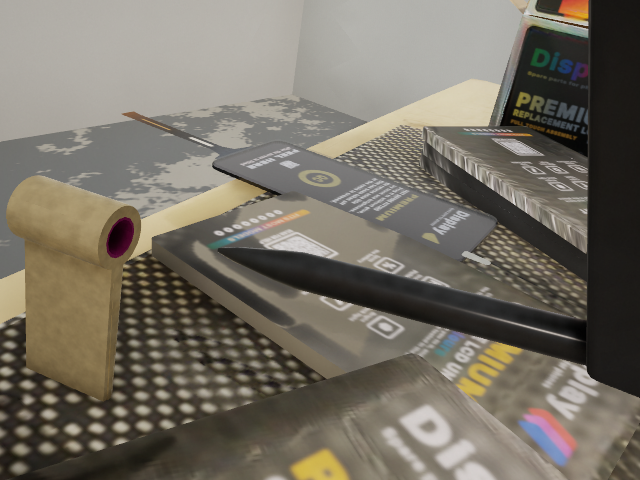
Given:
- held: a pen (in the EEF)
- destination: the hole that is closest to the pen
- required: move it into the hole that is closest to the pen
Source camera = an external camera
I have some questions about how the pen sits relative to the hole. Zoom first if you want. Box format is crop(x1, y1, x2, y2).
crop(30, 100, 300, 370)
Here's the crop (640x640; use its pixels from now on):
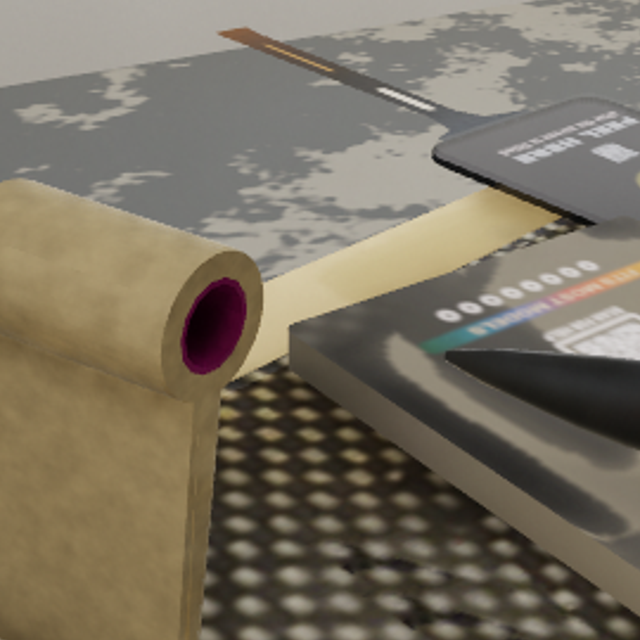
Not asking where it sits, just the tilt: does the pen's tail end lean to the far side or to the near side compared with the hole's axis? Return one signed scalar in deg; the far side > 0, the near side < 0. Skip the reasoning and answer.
-4
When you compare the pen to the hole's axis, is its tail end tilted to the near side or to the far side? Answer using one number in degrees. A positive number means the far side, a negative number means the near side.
-4
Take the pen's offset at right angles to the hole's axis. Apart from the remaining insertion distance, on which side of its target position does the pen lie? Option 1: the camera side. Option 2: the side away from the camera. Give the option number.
1
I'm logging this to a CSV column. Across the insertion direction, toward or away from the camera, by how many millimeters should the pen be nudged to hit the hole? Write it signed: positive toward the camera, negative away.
-3.3
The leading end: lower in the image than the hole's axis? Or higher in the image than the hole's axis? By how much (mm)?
5.3 mm higher
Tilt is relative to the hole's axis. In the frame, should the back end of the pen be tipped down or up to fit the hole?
down
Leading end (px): [447, 355]
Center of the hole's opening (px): [214, 326]
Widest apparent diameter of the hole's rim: 88 px
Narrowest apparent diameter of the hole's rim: 50 px
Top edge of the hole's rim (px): [230, 284]
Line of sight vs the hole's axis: 57°
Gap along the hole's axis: 29.6 mm
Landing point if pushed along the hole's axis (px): [215, 276]
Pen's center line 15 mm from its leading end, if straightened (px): [573, 398]
